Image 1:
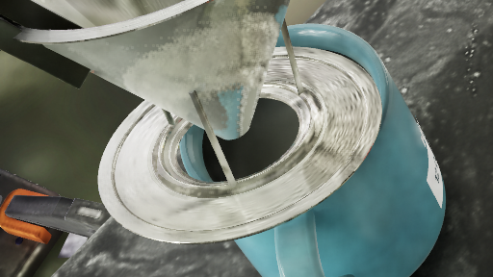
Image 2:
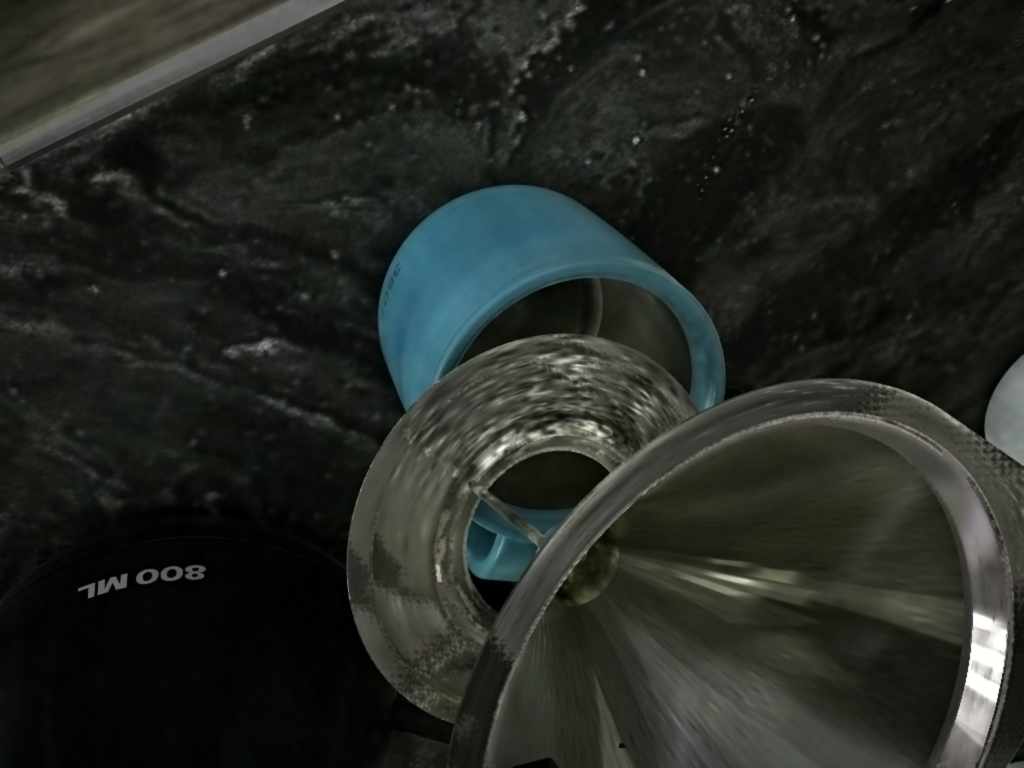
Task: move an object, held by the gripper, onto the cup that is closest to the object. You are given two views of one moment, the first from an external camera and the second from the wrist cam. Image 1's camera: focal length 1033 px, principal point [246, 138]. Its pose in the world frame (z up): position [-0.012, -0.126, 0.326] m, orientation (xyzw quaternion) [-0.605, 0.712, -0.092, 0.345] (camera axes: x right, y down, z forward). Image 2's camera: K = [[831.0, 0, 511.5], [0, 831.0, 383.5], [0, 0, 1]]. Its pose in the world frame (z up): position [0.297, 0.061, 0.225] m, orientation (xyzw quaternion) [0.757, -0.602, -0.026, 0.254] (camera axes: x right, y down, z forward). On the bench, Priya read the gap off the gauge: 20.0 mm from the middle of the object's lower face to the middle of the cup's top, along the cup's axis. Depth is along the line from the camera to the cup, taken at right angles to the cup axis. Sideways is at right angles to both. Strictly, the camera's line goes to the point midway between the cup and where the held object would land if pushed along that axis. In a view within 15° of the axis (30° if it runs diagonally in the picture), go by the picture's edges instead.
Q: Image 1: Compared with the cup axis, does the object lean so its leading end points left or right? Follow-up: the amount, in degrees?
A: left, 10.5°

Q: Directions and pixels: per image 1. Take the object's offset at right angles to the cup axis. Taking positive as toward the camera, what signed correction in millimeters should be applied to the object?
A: -19.1 mm

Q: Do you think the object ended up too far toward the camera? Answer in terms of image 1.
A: Yes

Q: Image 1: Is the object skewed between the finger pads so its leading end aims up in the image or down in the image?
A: down

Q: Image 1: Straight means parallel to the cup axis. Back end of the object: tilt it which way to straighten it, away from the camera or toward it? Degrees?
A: Toward the camera, 11.7°

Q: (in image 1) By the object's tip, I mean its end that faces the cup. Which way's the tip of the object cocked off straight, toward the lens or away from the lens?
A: Toward

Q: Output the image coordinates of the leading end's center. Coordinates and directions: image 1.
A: [238, 139]

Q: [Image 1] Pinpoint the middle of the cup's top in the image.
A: [279, 109]

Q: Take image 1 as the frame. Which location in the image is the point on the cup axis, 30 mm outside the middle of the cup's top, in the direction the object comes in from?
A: [248, 59]

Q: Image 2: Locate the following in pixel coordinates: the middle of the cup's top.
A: [583, 414]

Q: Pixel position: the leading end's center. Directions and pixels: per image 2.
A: [548, 536]

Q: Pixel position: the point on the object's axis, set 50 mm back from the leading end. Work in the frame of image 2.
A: [666, 628]

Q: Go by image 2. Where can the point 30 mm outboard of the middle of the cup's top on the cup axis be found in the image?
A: [628, 473]

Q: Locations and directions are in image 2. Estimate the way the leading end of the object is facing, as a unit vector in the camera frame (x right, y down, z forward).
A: [-0.41, -0.18, 0.90]

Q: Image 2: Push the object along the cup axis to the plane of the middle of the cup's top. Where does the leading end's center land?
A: [525, 492]

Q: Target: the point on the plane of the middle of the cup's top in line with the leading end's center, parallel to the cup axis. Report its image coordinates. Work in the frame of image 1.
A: [260, 170]

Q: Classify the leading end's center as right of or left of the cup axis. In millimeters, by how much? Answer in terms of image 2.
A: left, 23.6 mm

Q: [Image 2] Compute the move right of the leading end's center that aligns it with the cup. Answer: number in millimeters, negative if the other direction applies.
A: 23.6

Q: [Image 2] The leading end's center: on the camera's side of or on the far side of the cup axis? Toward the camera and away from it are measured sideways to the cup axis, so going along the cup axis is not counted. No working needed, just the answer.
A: far side

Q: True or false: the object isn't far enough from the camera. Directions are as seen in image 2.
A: False
